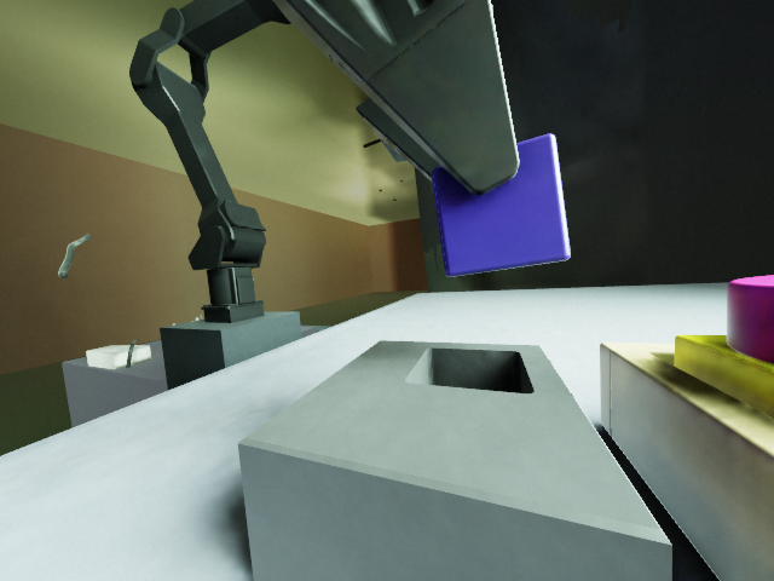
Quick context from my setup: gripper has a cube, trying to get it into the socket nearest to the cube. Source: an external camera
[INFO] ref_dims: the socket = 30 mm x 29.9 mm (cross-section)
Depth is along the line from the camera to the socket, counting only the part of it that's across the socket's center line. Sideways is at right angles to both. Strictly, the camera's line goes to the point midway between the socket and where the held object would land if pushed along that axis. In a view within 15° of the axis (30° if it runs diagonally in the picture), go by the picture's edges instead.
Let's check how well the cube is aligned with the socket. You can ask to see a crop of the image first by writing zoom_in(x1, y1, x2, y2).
zoom_in(300, 130, 710, 540)
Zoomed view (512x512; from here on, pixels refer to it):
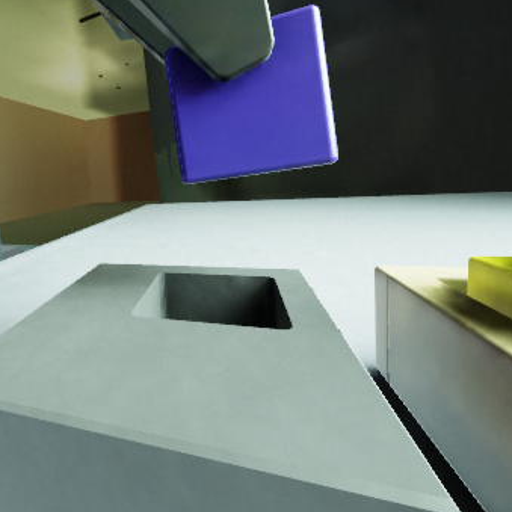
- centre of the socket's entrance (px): (209, 294)
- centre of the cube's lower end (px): (251, 174)
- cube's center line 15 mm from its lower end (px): (242, 112)
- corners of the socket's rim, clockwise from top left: (159, 272), (274, 276), (294, 330), (128, 315)
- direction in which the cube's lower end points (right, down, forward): [0.14, 0.99, 0.02]
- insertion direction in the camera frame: [0.07, 0.99, 0.07]
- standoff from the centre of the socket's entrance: 26.7 mm
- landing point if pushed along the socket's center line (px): (255, 283)

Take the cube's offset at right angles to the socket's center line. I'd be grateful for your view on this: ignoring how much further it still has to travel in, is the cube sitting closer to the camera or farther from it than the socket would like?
farther

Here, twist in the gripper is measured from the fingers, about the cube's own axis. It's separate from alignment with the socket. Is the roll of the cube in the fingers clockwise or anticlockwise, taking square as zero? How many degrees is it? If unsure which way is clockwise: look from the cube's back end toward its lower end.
clockwise, 2 degrees

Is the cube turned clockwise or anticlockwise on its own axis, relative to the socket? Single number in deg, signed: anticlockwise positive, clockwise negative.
0

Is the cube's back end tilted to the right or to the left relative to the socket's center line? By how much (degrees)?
left, 5 degrees
